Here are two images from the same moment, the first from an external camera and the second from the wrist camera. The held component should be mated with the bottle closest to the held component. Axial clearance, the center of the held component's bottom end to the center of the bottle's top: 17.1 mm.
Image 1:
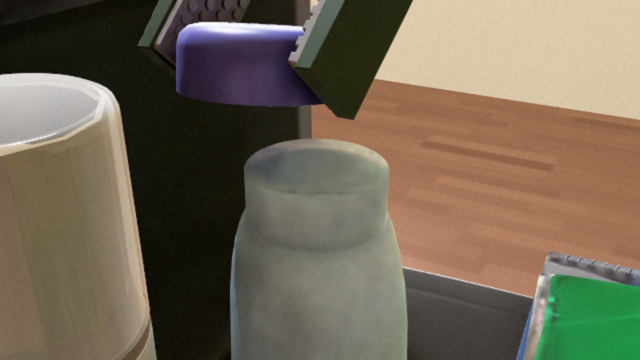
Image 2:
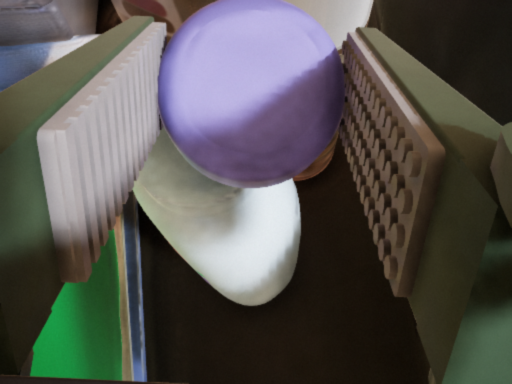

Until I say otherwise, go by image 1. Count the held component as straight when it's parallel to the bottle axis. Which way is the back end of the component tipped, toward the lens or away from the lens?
Away from the lens
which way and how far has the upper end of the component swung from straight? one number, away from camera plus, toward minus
+12°
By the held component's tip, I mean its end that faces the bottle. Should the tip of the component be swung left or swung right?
It should be swung right.
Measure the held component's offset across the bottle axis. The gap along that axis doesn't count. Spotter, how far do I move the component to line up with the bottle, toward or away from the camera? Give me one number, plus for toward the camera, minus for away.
+9 mm
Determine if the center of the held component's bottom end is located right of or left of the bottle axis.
Left
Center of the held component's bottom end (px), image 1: (259, 94)
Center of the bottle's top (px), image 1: (316, 166)
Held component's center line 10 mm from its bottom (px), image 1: (260, 55)
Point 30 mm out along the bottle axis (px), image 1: (317, 54)
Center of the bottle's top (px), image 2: (192, 137)
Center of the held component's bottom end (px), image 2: (250, 103)
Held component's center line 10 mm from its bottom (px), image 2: (251, 90)
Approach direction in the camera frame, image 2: [0.04, 0.30, 0.95]
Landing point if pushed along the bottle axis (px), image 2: (253, 131)
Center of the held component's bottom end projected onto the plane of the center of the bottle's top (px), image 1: (261, 154)
